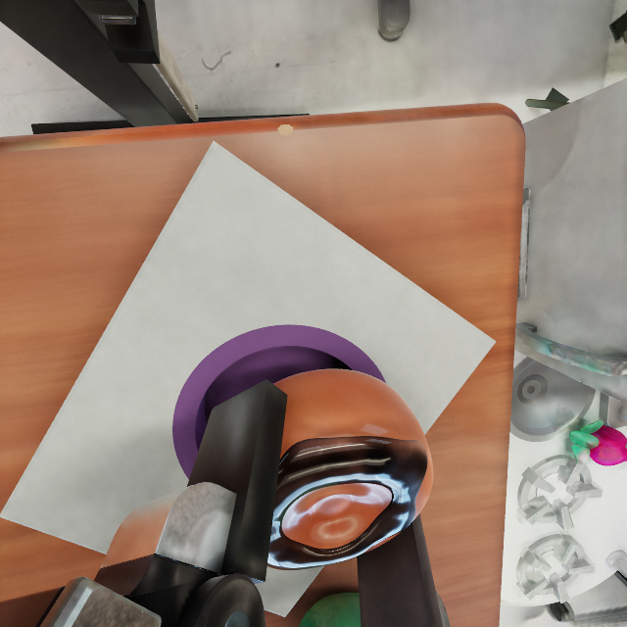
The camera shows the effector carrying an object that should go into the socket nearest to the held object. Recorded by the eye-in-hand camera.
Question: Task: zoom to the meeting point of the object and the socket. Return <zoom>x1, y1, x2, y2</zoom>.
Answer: <zoom>160, 247, 540, 627</zoom>
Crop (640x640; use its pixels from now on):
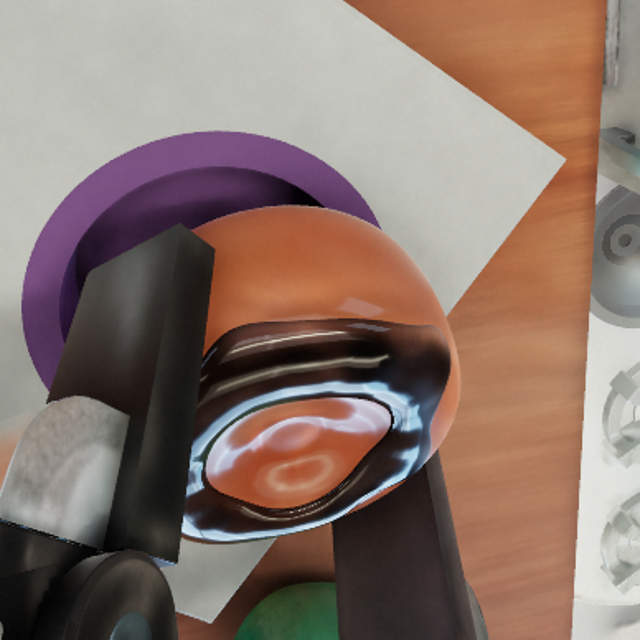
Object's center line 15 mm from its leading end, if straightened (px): (278, 374)
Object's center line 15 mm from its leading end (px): (282, 392)
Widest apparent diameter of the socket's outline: 303 px
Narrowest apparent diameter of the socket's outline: 265 px
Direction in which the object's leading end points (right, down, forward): [-0.17, -0.49, 0.86]

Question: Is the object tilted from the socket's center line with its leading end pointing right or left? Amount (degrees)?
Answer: 1° left
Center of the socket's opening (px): (215, 309)
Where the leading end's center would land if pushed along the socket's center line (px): (260, 295)

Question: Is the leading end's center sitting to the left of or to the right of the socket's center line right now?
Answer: Right

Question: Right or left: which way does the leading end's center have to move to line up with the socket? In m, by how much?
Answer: 0.010 m left
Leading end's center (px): (266, 320)

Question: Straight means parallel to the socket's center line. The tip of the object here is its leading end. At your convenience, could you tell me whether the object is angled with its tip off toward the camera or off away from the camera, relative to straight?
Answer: Toward

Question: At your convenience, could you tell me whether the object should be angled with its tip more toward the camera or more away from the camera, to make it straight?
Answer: Away
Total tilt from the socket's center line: 16°
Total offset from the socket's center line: 0.010 m
